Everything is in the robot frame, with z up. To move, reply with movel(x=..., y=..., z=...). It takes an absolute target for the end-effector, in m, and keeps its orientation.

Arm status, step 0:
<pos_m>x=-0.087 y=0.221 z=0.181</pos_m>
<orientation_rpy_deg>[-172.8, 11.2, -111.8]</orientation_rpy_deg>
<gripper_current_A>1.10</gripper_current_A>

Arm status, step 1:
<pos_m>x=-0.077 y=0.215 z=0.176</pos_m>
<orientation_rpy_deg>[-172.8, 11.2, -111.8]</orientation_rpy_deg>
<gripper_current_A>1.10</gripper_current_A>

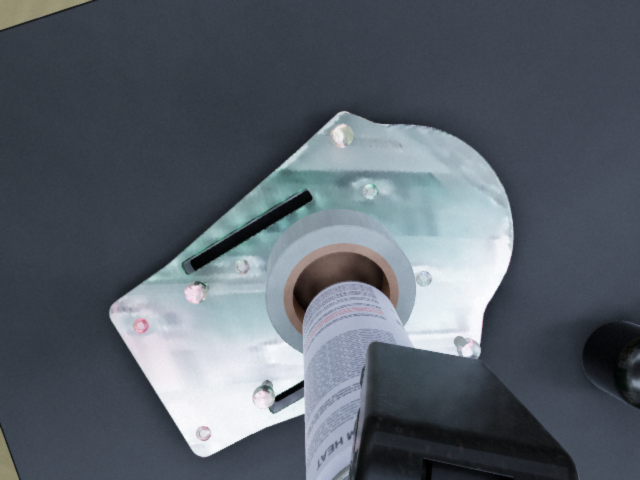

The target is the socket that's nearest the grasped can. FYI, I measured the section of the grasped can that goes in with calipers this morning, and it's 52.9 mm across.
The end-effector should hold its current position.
movel(x=-0.077, y=0.215, z=0.176)
